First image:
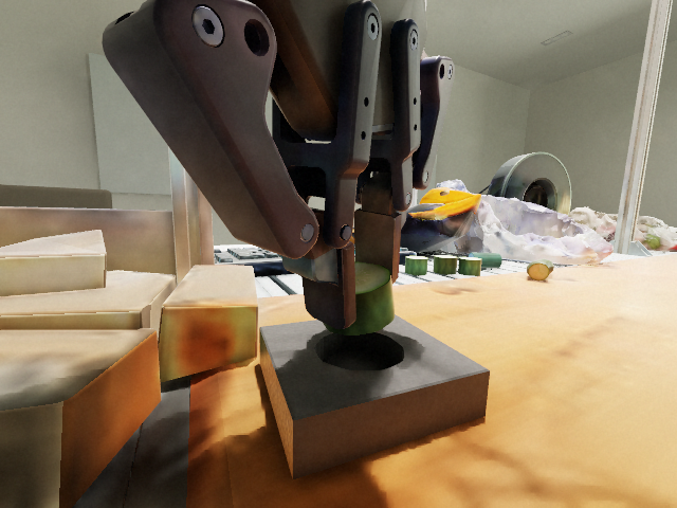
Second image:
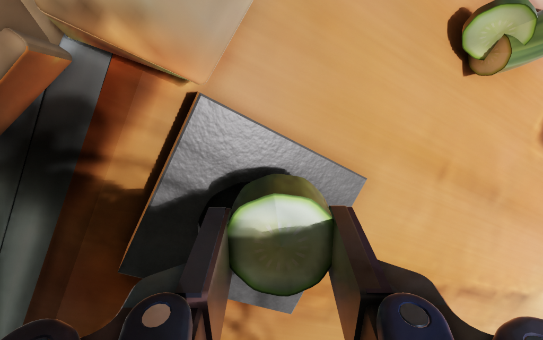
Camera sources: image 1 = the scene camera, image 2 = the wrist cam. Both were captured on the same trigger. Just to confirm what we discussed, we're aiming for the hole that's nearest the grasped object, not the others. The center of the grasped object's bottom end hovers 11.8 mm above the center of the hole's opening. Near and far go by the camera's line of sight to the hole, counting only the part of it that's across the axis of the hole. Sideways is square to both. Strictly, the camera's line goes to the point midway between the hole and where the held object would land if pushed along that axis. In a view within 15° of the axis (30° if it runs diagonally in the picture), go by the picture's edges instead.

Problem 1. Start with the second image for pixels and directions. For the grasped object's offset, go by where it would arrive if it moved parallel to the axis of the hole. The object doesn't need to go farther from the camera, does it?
Yes, it does.

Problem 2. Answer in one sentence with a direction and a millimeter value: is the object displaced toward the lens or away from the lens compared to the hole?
It is displaced 3 mm toward the lens.

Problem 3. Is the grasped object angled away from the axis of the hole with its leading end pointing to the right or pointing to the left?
Right

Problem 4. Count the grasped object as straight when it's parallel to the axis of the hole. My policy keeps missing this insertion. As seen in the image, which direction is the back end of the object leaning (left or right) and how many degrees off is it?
Left, 15 degrees

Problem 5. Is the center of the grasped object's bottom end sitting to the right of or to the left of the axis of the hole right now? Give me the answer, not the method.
Right

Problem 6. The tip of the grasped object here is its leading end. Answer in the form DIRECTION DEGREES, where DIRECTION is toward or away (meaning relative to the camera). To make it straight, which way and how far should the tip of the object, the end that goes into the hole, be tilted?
toward 7

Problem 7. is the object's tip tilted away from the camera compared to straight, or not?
yes
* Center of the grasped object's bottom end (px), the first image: [358, 313]
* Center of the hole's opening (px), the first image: [359, 347]
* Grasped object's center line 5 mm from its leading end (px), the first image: [357, 304]
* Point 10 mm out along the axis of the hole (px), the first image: [360, 326]
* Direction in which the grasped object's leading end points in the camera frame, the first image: [0.16, 0.92, 0.35]
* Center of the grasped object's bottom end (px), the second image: [279, 218]
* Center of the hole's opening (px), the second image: [248, 226]
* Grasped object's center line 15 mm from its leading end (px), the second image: [280, 239]
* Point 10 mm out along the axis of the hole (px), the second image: [253, 238]
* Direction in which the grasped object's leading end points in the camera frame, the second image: [0.01, -0.28, 0.96]
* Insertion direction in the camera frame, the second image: [-0.27, -0.27, 0.92]
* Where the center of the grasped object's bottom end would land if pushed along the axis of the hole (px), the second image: [271, 206]
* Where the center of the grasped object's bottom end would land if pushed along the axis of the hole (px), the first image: [357, 335]

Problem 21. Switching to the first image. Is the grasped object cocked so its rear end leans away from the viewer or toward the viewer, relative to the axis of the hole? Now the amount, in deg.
Toward, 13 degrees

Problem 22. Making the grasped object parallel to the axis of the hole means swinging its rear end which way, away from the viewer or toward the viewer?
Away
